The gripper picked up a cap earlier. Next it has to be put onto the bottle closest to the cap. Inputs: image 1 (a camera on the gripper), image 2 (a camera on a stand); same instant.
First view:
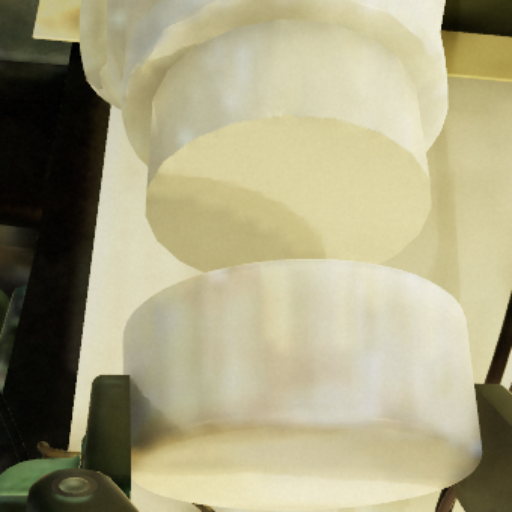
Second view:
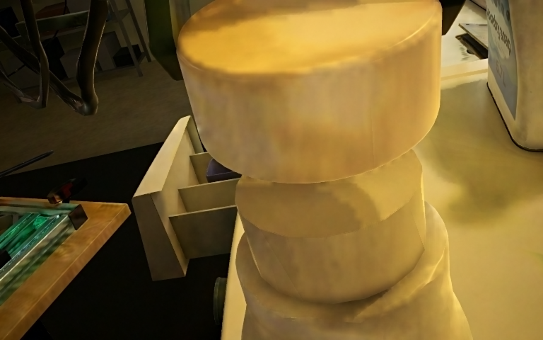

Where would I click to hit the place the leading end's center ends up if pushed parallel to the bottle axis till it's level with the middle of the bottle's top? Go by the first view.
(285, 226)

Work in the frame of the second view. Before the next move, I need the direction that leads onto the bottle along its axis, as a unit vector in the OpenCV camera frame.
[0.21, 0.83, 0.52]

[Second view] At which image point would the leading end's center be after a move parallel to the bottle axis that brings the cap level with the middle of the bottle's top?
(329, 183)

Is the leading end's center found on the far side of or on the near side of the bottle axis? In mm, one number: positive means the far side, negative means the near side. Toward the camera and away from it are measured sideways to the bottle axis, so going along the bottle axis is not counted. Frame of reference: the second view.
-5

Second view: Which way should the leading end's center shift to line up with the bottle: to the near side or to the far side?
far side

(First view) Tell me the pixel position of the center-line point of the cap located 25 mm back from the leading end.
(298, 465)

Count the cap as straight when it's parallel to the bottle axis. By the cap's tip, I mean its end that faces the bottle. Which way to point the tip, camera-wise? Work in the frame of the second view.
Toward the camera.

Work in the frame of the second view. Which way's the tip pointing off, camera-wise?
Away from the camera.

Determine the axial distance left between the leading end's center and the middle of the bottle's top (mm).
24 mm

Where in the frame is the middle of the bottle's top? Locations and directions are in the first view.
(285, 212)

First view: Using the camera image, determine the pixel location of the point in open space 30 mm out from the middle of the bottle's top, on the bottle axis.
(291, 348)

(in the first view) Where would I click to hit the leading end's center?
(289, 330)

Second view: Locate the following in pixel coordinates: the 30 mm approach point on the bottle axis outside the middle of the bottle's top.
(307, 81)

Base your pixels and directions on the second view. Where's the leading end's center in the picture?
(315, 109)

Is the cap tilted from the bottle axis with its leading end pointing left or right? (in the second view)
left

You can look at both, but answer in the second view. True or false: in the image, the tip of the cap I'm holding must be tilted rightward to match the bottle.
True

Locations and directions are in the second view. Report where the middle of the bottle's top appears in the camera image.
(324, 175)

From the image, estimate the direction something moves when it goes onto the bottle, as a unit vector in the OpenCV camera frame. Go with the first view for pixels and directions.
[0.05, -0.82, 0.57]

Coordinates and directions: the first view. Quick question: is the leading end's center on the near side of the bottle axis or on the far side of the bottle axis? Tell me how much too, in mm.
far side, 5 mm

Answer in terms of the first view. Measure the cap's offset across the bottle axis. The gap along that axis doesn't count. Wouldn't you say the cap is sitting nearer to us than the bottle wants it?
No
